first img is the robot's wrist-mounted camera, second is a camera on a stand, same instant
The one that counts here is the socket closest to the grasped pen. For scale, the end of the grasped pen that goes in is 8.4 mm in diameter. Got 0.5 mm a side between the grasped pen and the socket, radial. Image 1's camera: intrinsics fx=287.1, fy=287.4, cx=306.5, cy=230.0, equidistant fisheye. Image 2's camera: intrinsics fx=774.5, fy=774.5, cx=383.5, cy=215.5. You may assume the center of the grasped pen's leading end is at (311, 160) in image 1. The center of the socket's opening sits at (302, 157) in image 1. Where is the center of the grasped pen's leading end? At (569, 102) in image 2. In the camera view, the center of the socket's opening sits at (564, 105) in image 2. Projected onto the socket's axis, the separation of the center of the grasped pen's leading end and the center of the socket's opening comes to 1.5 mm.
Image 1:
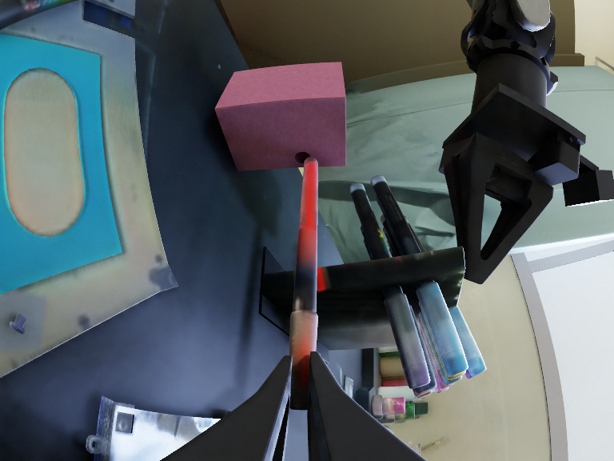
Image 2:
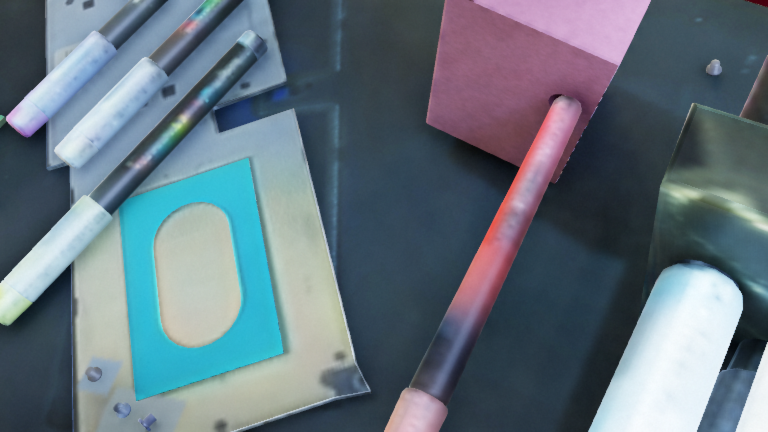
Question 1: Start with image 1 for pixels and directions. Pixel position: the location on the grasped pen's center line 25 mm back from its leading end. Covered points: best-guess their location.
(309, 193)
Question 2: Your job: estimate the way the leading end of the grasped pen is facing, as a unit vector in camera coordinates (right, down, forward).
[0.04, -0.84, 0.54]
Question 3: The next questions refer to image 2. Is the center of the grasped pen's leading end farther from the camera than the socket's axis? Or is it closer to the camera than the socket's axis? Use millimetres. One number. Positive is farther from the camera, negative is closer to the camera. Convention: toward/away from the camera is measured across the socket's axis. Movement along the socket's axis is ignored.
-4.8
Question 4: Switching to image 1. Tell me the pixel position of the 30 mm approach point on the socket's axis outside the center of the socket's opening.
(299, 196)
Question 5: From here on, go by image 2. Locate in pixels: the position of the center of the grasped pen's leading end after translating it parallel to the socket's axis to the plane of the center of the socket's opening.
(572, 97)
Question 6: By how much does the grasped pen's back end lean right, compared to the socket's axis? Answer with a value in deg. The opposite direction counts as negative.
1
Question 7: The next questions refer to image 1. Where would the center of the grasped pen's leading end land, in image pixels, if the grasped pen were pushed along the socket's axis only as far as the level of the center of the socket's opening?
(311, 158)
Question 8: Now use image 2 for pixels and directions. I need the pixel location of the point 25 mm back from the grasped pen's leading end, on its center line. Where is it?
(534, 175)
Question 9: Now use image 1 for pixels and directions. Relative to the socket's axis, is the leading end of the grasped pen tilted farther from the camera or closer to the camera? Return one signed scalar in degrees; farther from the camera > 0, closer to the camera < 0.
-1
